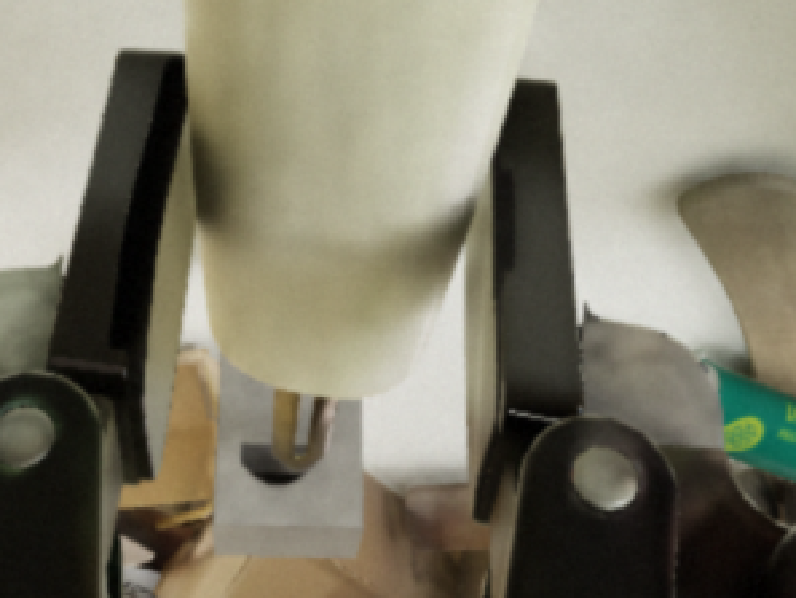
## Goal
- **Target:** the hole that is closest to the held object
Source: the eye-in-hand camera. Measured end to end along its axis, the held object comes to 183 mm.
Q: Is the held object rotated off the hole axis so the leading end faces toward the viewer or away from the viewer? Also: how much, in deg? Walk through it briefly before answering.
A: If it were straight, the held object would be seen about 16° from end-on
It's seen about 15° from end-on
Its rear end leans 16 - 15 = 1° toward the viewer, so its leading end points away from the viewer
Answer: Away, 1°
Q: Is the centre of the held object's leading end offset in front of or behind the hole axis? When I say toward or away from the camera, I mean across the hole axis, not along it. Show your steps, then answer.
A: Leading end at [298, 468], hole at [278, 464]
Gap along the axis ≈ 9.3 mm
Pushed straight in, it lands at [296, 483]
Its miss has a component of 17.7 px toward the viewer
Scale that way ≈ 5.54 px/mm
Offset = 17.7 / 5.54 = 3.2 mm
Answer: In front
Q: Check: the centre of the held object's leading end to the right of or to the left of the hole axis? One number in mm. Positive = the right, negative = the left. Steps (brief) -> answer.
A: Leading end at [298, 468], hole at [278, 464]
Gap along the axis ≈ 9.3 mm
Pushed straight in, it lands at [296, 483]
Its miss has a component of 19.6 px to the right
Scale that way ≈ 5.45 px/mm
Offset = 19.6 / 5.45 = 3.6 mm
Answer: 3.6
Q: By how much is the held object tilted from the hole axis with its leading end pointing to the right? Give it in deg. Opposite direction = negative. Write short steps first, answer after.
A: Leading end at [298, 468]
50 mm back along its center line: [310, 378]
If it were straight, that would be at [307, 370]
The difference has a component of 3.4 px to the right
At about 6.8 px/mm, that's 3.4 / 6.8 = 0.5 mm
Its rear end leans asin(0.5 / 50) = 1° that way, so its leading end points to the left
Answer: -1
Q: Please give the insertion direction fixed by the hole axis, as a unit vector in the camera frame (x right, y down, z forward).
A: [-0.03, 0.57, 0.82]
